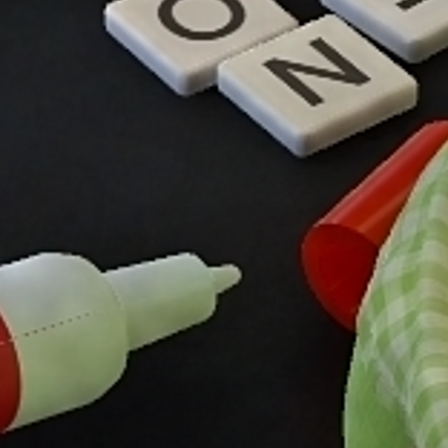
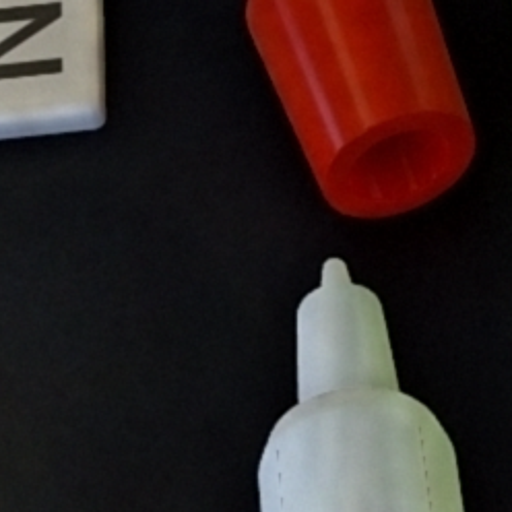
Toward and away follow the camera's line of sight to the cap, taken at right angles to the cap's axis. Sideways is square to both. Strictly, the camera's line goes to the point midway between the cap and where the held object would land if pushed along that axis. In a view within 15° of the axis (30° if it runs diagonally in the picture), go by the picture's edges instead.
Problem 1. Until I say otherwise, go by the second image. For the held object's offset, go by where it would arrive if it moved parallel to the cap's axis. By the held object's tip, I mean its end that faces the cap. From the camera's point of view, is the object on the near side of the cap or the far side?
The near side.
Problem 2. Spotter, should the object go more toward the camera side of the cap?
No
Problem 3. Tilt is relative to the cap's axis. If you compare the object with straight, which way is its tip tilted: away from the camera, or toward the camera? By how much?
Away from the camera, 13 degrees
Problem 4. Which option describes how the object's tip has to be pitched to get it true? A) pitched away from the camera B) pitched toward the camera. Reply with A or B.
B
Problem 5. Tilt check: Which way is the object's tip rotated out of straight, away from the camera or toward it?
The tip is rotated 13° away from the camera.
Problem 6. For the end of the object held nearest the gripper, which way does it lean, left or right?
left
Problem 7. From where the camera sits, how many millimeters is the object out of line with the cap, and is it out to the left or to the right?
9.4 mm, to the left
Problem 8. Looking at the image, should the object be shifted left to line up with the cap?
No
